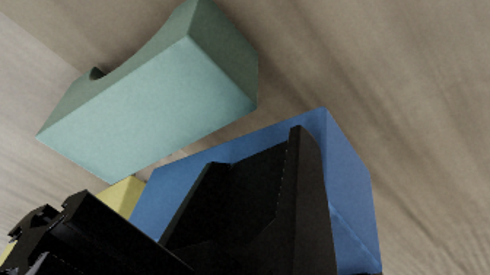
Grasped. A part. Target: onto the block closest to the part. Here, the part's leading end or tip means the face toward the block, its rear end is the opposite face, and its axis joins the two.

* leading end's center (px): [254, 169]
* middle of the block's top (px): [142, 124]
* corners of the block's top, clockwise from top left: [31, 138], [186, 34], [259, 109], [111, 186]
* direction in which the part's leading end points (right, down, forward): [0.14, -0.58, 0.80]
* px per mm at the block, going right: 3.6
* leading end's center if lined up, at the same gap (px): [137, 137]
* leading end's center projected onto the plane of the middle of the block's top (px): [255, 156]
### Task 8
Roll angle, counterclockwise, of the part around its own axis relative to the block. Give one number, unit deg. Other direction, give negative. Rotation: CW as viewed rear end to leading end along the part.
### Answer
-2
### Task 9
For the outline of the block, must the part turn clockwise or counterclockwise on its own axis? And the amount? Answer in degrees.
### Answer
counterclockwise, 2°
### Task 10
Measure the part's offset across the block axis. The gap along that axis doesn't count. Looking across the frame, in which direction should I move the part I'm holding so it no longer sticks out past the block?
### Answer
To the left.
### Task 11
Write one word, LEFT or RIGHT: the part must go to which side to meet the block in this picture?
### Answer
LEFT
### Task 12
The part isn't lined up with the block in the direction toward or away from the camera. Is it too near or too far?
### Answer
Too far
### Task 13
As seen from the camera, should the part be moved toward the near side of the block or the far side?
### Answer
near
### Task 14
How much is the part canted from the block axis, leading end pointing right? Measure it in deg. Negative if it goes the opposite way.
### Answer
9
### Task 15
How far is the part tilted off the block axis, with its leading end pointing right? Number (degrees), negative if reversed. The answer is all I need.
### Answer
9
